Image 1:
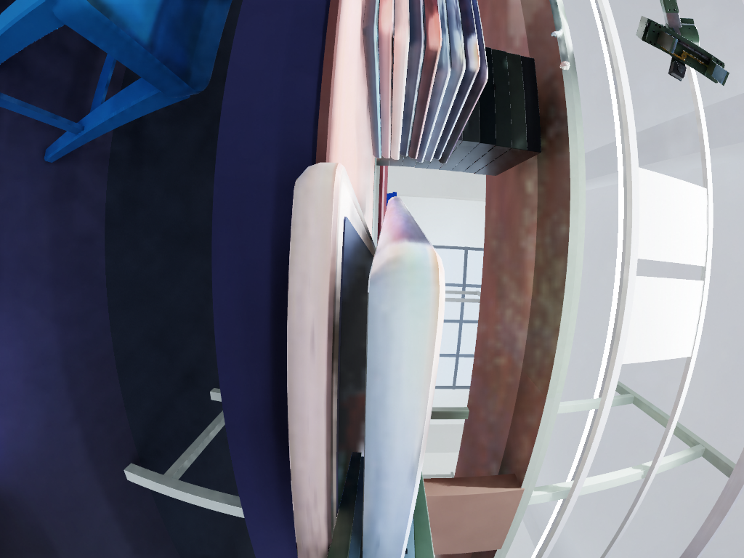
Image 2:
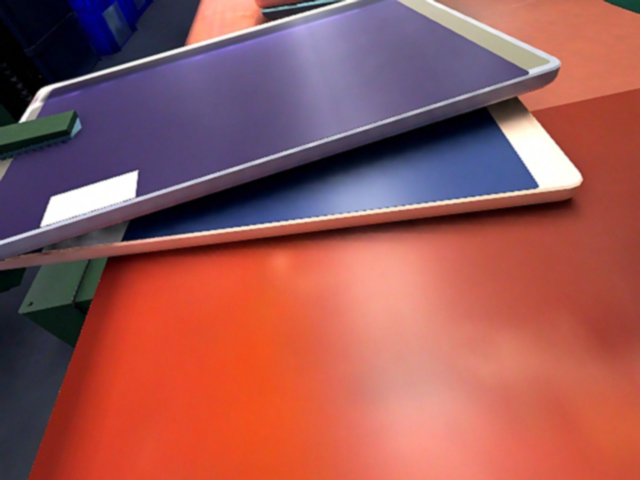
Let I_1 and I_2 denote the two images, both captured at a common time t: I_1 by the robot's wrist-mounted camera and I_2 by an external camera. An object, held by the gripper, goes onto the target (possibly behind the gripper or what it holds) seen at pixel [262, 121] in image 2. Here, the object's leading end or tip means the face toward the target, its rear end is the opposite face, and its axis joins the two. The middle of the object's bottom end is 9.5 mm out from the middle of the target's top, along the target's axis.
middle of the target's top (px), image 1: (365, 370)
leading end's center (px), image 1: (380, 349)
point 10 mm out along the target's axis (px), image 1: (380, 371)
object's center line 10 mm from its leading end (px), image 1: (396, 350)
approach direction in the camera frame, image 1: [-1.00, -0.04, 0.04]
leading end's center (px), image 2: (248, 96)
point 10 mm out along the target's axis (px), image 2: (257, 106)
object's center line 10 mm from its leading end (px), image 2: (243, 80)
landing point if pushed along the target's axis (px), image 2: (252, 109)
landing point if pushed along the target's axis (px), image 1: (365, 349)

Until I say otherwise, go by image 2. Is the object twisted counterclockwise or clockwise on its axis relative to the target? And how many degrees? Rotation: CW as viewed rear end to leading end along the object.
15° counterclockwise

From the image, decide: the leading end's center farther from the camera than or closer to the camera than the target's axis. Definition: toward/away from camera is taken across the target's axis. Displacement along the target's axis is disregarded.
farther

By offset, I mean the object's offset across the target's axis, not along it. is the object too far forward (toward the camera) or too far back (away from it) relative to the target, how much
too far back, 18.0 mm
